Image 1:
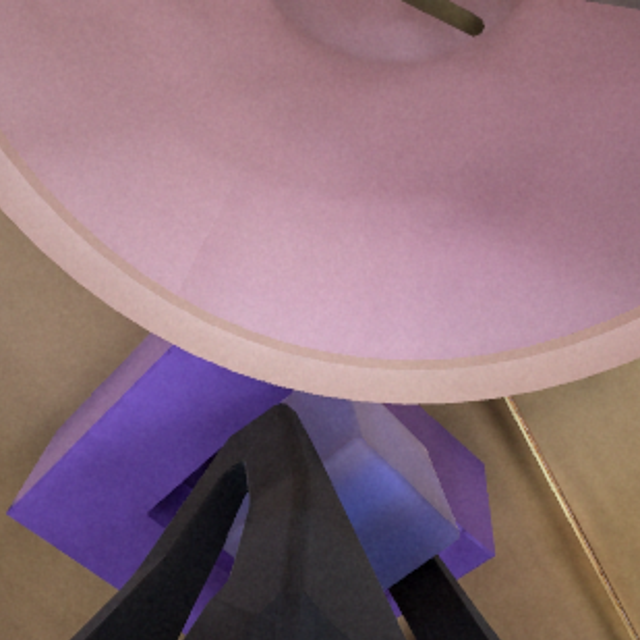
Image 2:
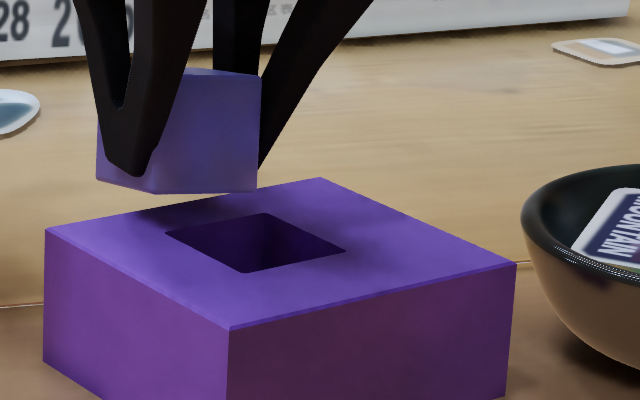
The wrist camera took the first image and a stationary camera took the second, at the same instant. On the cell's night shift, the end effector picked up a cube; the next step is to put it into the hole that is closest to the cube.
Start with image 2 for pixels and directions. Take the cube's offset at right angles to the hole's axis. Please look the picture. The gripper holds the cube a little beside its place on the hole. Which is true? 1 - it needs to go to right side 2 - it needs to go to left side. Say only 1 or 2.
1
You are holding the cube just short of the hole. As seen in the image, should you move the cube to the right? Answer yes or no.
Yes
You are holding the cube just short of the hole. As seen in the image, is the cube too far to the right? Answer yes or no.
No
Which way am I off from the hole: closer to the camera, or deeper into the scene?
Deeper into the scene.
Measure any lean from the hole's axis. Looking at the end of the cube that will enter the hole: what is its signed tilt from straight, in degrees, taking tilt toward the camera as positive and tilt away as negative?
12°
